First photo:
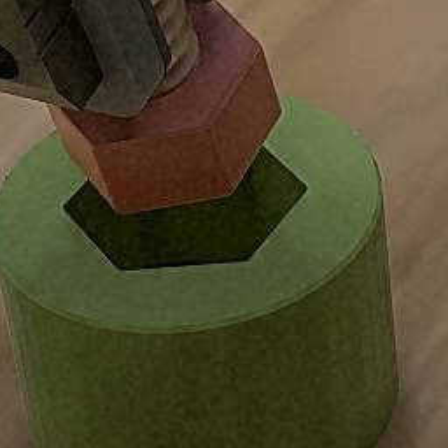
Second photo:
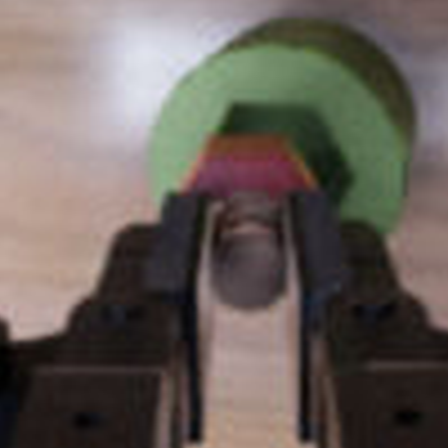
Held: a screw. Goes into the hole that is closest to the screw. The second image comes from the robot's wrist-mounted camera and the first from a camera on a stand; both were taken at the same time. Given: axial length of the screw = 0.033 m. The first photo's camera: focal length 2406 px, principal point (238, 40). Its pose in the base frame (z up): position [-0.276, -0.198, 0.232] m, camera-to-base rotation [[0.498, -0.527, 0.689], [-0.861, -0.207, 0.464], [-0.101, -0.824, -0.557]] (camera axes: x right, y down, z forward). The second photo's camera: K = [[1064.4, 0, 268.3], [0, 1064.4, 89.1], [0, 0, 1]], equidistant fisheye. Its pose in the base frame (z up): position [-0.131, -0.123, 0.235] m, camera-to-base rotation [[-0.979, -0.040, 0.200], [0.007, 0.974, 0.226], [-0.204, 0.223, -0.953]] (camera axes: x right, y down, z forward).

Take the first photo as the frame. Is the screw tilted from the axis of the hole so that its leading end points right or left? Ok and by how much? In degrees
right, 8°
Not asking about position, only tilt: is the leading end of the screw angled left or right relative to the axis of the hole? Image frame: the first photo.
right
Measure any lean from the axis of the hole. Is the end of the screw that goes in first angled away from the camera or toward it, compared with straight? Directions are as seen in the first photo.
away
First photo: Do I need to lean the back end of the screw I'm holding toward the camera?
No.
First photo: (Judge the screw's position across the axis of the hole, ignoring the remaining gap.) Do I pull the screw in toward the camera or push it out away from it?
Pull it in toward the camera, 4.0 mm.
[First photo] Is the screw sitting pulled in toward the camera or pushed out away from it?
Pushed out away from the camera, 4.0 mm.
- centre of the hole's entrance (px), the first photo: (184, 197)
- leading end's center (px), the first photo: (174, 134)
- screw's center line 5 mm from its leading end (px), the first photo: (164, 105)
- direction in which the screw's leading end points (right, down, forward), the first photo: [0.22, 0.69, 0.69]
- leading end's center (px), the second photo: (248, 198)
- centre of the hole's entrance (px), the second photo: (273, 174)
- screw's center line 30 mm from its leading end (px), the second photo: (248, 268)
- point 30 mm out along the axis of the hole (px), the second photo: (233, 234)
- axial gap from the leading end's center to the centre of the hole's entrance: 6.2 mm
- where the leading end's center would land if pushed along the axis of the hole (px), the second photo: (256, 186)
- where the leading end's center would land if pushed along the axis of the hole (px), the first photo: (180, 177)
